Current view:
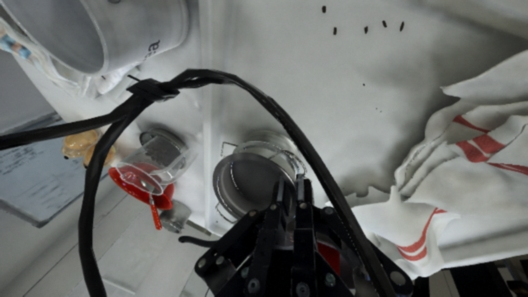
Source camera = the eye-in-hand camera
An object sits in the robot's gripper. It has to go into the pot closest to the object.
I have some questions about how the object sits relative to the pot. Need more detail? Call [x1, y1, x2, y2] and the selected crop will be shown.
[200, 90, 340, 230]
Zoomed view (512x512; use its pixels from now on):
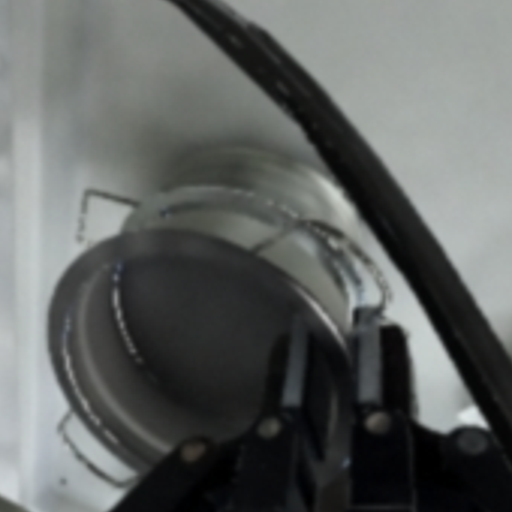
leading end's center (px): (226, 324)
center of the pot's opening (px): (235, 288)
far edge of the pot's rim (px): (213, 345)
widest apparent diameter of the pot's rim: 228 px
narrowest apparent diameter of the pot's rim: 140 px
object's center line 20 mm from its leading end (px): (205, 361)
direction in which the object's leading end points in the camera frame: [0.32, -0.41, 0.86]
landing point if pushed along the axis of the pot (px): (250, 262)

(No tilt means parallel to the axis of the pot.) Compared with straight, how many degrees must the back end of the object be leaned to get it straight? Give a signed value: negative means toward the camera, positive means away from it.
+16.4°

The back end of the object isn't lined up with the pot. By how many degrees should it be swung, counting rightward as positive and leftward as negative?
+6.1°

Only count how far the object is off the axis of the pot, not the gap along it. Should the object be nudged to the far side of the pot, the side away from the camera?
Yes

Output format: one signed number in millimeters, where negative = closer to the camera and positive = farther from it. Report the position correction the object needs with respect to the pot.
17
